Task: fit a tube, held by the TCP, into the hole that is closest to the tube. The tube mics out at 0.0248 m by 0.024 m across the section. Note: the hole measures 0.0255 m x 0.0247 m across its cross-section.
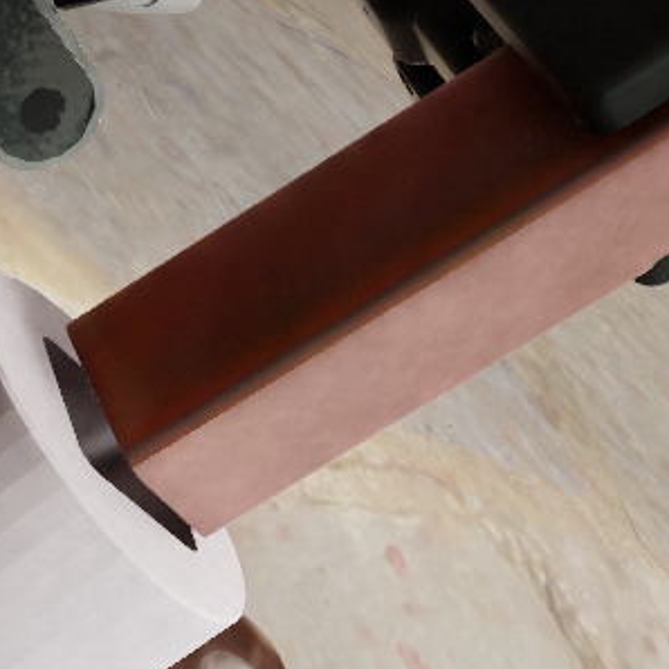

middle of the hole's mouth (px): [120, 444]
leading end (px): [136, 433]
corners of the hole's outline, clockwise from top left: [38, 327], [151, 429], [202, 560], [84, 461]
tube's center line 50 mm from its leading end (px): [484, 218]
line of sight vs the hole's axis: 75°
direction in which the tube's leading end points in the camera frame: [-0.85, 0.51, 0.13]
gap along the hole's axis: 2.4 mm
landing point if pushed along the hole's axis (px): [121, 445]
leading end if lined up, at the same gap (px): [136, 433]
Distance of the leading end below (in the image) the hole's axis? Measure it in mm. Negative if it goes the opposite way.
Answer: 0.1
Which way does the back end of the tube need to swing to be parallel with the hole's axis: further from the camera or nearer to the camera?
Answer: nearer
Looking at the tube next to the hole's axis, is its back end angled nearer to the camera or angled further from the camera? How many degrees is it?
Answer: further, 4°
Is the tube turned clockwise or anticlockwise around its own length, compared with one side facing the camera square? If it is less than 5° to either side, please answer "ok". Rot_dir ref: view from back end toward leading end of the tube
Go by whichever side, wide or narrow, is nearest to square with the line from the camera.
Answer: clockwise
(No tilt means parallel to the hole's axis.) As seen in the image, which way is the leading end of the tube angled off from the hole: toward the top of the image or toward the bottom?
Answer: top
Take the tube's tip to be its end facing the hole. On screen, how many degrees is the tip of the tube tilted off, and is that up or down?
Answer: 4°, up
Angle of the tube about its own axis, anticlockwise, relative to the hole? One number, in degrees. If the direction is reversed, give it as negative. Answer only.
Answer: 13
